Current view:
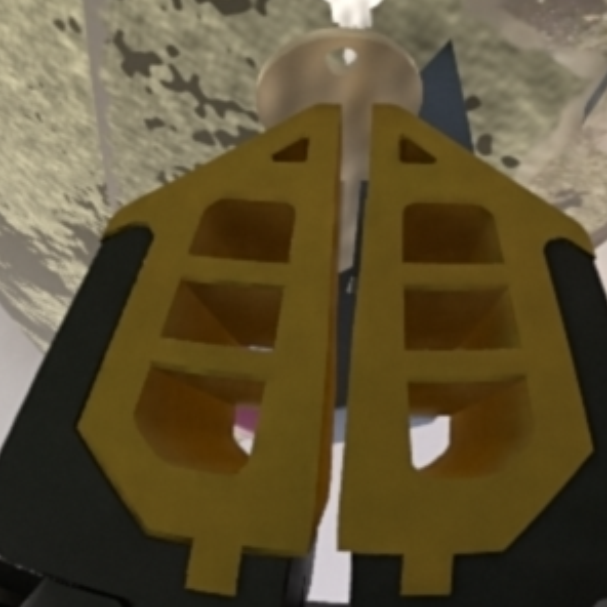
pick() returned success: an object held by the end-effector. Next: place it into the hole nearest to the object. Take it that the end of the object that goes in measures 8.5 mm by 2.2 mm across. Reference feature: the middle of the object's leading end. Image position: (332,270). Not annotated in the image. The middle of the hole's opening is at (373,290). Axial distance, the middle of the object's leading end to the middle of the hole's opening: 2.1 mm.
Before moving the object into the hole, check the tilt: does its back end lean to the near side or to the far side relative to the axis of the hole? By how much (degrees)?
5.1 degrees to the far side
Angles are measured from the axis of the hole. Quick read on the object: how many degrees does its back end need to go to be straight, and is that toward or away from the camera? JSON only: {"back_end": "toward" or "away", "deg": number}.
{"back_end": "toward", "deg": 5.1}
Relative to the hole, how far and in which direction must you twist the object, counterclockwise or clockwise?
Twist it 21.8° clockwise.
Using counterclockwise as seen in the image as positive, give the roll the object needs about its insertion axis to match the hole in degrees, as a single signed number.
-21.8
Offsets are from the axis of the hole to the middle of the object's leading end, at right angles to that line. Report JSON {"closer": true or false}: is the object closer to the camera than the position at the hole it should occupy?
{"closer": false}
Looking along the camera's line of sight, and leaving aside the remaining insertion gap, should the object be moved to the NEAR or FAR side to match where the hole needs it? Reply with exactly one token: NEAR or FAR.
NEAR
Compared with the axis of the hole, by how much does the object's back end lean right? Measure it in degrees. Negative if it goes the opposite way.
-1.5
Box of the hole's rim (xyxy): [346, 275, 399, 305]
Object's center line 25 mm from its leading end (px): (335,197)
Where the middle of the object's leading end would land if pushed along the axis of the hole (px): (332,274)
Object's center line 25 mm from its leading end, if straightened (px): (337,208)
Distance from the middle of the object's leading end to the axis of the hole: 9 mm
